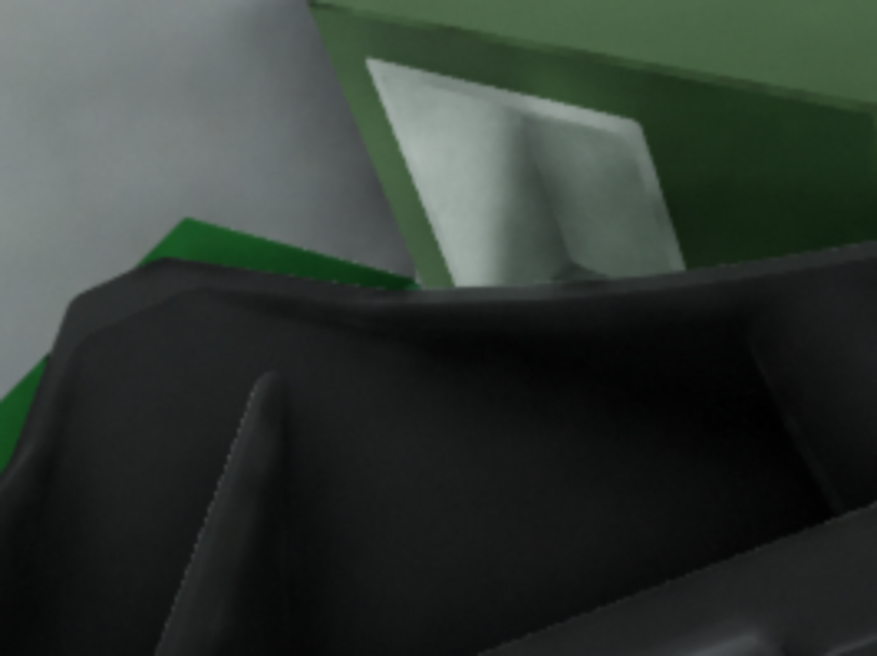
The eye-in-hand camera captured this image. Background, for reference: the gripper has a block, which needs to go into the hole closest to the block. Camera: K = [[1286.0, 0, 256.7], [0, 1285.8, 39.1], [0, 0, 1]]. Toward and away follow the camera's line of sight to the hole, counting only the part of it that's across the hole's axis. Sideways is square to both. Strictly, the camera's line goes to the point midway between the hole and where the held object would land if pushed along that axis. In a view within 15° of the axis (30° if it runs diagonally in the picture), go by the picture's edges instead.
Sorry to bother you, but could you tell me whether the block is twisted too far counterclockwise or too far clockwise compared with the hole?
Counterclockwise

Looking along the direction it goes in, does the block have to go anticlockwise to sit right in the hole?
No

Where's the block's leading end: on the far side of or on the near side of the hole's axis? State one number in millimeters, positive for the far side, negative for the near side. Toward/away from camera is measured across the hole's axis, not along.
3.2

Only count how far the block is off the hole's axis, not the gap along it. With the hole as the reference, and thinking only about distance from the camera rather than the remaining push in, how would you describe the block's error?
Further from the camera than the target

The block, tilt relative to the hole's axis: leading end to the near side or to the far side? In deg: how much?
Far side, 0.7°

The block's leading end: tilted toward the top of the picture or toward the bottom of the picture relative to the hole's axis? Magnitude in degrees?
Up, 9.6°
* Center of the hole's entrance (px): (544, 253)
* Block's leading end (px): (374, 376)
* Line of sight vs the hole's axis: 61.8°
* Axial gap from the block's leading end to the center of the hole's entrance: 23.3 mm
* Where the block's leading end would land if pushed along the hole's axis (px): (525, 251)
